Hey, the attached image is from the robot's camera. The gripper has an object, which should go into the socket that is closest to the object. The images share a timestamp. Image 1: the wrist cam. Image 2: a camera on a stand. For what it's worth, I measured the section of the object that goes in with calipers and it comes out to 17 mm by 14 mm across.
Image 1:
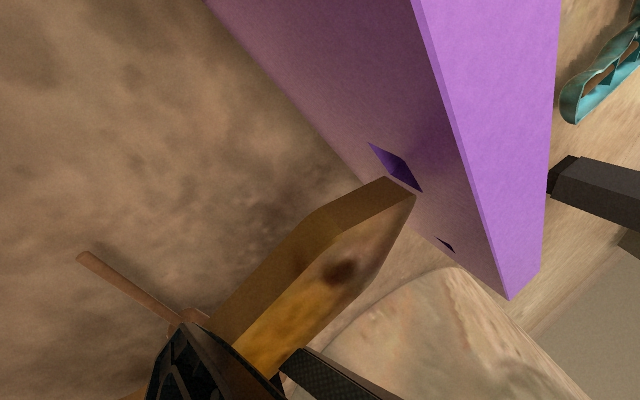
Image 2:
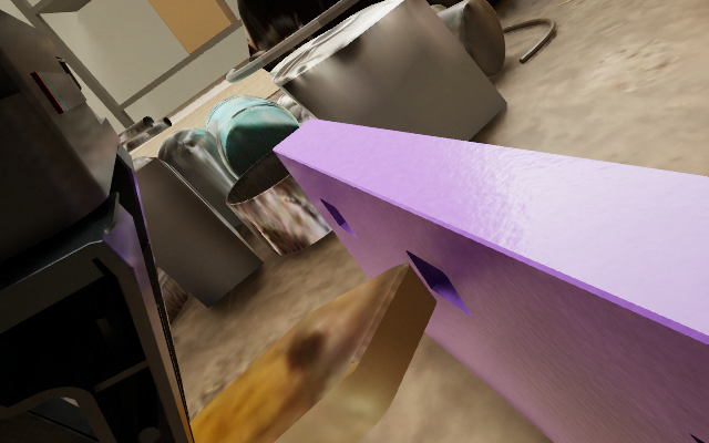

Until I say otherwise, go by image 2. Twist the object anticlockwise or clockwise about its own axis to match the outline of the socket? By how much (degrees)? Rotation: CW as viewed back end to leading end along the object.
1° clockwise
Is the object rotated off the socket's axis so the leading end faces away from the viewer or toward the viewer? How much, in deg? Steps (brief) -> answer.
If it were straight, the object would be seen about 79° from end-on
It's seen about 80° from end-on
Its back end leans 80 - 79 = 1° away from the viewer, so its leading end points toward the viewer
Answer: 1° toward
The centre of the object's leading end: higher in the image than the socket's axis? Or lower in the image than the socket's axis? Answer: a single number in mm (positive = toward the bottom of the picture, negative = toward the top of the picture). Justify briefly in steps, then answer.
Leading end at [421, 280], socket at [437, 282]
Gap along the axis ≈ 3.4 mm
Pushed straight in, it lands at [432, 270]
Its miss has a component of 11.7 px toward the top of the picture
Scale that way ≈ 4.22 px/mm
Offset = 11.7 / 4.22 = 2.8 mm
Answer: -2.8
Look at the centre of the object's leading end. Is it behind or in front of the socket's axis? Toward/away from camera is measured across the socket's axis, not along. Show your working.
Image 2: leading end at [421, 280], socket at [437, 282]
Image 1: leading end at [401, 185], socket at [395, 168]
Let g be the gap along the axis, d the offset away from image 2's camera, and s the offset downward in image 2
s ≈ -2.8 mm
In image 2 it looks 2.4 mm out along the axis: 0.98 g + 0.21 d = 2.4
In image 1 it looks 4.9 mm across the axis (right is positive): -0.98 d - 0.2 s = 4.9
Solving: g = 3.4 mm, d = -4.4 mm
Answer: in front
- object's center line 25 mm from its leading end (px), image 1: [343, 245]
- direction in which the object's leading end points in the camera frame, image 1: [0.68, -0.73, -0.08]
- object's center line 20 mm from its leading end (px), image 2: [360, 339]
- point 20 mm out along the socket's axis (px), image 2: [376, 336]
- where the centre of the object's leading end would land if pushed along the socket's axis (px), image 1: [409, 177]
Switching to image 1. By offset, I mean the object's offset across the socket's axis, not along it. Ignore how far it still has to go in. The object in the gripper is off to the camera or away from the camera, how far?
To the camera, 1.7 mm.
